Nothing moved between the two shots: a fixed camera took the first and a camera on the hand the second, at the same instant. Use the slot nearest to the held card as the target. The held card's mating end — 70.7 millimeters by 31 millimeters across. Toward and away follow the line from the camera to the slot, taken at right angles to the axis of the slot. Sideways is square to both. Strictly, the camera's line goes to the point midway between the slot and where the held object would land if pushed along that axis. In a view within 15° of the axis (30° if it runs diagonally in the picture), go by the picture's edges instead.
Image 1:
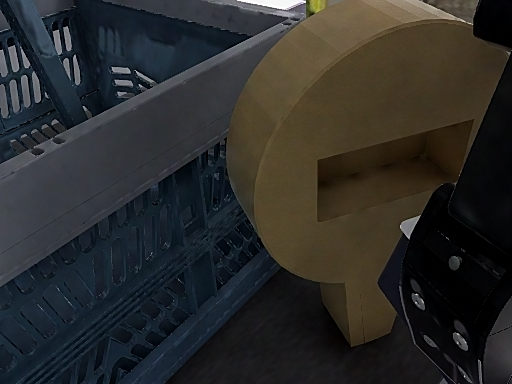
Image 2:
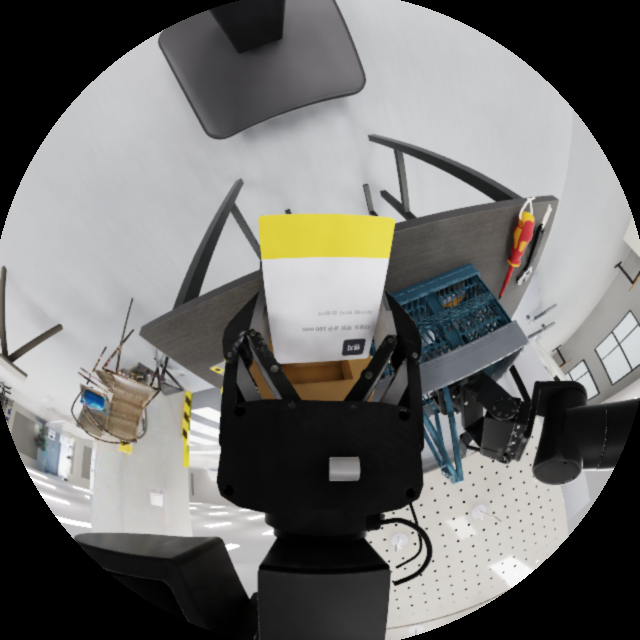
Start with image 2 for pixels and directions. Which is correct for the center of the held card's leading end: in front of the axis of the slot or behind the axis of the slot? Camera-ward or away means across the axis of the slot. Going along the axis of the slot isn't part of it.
In front

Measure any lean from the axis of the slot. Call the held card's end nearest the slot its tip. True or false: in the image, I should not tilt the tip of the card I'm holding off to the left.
False

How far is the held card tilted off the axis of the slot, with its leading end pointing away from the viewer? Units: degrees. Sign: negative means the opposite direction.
-10.1

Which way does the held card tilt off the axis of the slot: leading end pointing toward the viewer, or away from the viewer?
Toward

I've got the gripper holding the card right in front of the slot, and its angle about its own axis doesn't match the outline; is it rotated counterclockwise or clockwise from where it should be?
It's rotated 4.5° clockwise from where it should be.

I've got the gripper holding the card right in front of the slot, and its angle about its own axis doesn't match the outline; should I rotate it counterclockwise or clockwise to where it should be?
Rotate it 4.5° counterclockwise.
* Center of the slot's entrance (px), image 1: (394, 171)
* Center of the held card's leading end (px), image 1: (464, 222)
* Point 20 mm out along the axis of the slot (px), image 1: (424, 198)
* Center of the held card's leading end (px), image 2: (320, 347)
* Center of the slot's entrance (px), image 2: (314, 367)
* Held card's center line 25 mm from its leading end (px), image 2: (321, 323)
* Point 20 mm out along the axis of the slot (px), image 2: (317, 357)
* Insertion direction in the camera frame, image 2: [-0.14, 0.65, 0.75]
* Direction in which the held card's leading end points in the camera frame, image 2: [-0.03, 0.79, 0.61]
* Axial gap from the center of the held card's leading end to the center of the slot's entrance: 41 mm
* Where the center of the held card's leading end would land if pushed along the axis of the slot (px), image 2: (314, 371)
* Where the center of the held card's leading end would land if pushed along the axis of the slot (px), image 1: (397, 162)

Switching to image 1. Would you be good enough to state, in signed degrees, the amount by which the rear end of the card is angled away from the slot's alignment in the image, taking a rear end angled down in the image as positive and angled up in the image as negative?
+4.9°

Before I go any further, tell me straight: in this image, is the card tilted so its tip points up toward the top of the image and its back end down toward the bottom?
Yes

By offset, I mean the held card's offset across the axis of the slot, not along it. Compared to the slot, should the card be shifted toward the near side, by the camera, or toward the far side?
Toward the far side, 3 mm.
